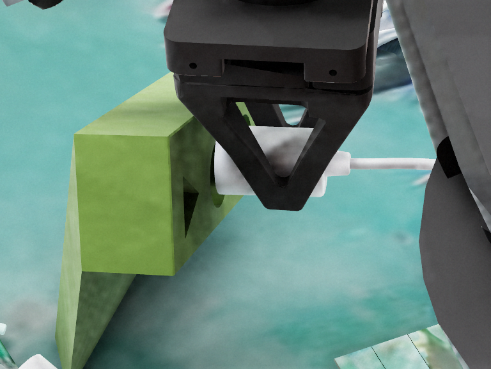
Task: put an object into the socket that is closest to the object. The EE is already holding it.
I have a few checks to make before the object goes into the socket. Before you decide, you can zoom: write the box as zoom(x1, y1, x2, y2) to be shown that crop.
zoom(180, 0, 470, 290)
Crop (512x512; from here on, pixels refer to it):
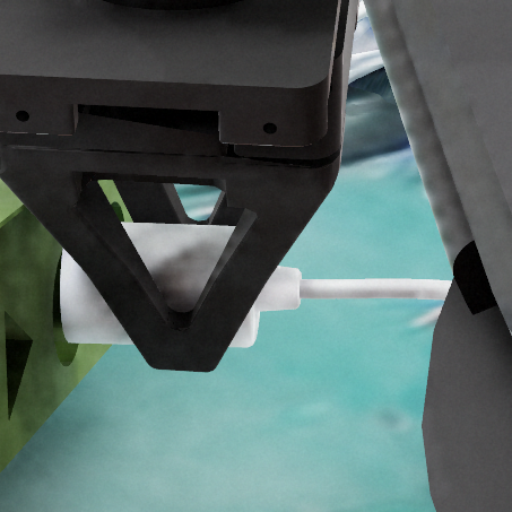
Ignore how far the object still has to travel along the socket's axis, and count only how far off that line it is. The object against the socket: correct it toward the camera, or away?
away
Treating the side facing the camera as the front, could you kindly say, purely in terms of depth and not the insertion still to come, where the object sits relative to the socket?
In front of it
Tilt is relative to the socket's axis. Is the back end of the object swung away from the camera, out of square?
Yes
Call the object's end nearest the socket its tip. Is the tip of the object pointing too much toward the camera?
Yes
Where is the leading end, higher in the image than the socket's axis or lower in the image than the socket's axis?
higher
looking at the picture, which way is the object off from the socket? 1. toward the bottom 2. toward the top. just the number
2
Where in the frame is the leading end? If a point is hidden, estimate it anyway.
(70, 281)
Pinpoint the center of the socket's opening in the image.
(68, 304)
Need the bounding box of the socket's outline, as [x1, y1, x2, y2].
[52, 242, 83, 366]
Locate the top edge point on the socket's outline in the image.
(70, 242)
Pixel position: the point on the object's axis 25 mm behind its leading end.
(183, 285)
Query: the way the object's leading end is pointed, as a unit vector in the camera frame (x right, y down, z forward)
[-0.99, -0.03, 0.15]
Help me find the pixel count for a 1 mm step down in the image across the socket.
4.5
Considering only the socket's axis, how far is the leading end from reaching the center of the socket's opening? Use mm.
2.1 mm
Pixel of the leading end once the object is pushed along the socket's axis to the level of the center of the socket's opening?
(61, 281)
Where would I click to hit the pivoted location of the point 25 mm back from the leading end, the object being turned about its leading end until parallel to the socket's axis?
(182, 285)
